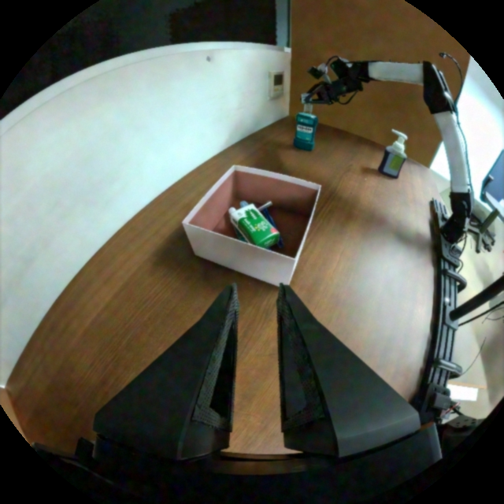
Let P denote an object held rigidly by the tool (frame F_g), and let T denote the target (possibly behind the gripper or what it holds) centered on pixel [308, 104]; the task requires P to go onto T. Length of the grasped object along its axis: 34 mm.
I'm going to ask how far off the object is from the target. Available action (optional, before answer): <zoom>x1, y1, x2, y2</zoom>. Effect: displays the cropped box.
<zoom>260, 40, 360, 140</zoom>
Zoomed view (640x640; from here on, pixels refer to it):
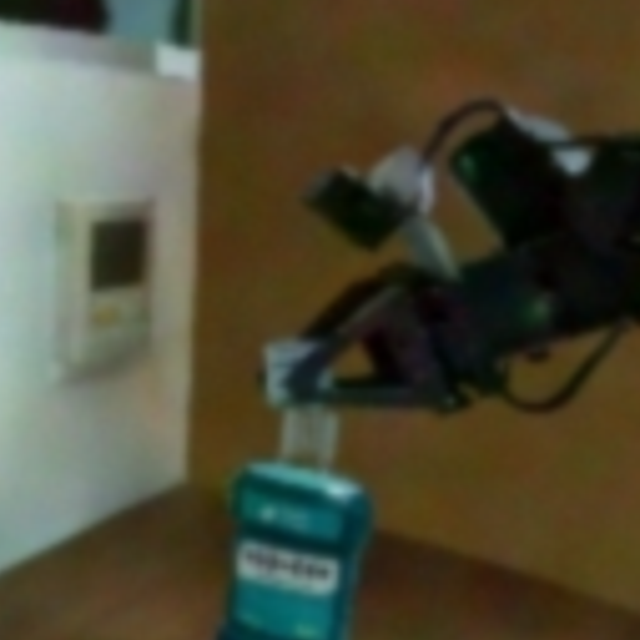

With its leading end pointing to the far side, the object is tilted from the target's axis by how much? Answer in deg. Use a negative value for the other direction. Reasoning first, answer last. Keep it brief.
If it were straight, the object would be seen about 79° from end-on
It's seen about 79° from end-on
Its rear end leans 79 - 79 = 0°
Final answer: 0

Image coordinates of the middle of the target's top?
[312, 412]

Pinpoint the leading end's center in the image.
[301, 404]

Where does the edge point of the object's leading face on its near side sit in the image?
[300, 409]

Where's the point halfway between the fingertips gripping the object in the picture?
[276, 391]

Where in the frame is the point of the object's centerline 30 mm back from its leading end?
[297, 350]

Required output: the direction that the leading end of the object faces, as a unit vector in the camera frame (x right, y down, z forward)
[0.17, 0.61, 0.77]

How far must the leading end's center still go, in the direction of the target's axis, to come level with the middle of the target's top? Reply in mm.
Hard to tell at this size: about 0 to 23 mm. A closer look would settle it.

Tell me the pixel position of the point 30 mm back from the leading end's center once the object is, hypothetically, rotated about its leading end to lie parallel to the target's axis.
[307, 351]

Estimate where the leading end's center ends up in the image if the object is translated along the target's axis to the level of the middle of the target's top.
[300, 410]
